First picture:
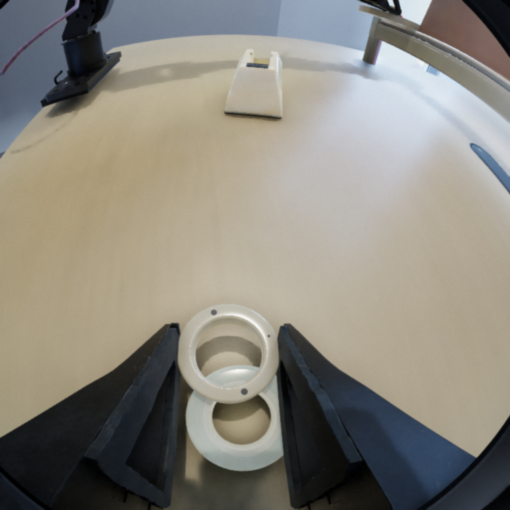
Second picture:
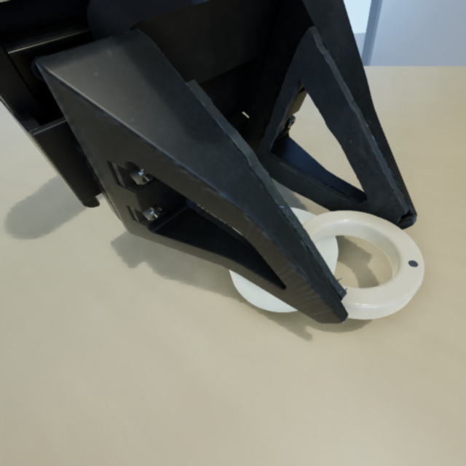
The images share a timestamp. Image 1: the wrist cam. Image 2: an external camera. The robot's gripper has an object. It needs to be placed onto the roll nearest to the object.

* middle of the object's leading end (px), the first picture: (228, 355)
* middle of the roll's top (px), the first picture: (242, 418)
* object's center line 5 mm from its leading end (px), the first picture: (228, 352)
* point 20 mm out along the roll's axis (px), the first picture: (244, 421)
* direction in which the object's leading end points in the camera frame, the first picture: [-0.07, 0.56, 0.82]
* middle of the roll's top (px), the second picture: (278, 241)
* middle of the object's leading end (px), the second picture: (347, 265)
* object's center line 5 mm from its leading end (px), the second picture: (350, 256)
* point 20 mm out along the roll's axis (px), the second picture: (276, 203)
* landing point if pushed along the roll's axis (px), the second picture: (347, 266)
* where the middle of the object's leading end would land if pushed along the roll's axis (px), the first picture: (228, 355)
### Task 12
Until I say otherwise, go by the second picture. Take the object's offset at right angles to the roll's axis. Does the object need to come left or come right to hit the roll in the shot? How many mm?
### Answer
Left, 24.6 mm
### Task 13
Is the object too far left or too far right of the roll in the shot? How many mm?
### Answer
Right, 24.6 mm
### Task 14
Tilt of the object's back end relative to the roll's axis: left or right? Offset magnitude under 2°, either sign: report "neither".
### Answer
neither
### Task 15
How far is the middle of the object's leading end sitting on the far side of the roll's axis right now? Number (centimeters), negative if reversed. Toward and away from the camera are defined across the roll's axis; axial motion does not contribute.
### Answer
-0.81
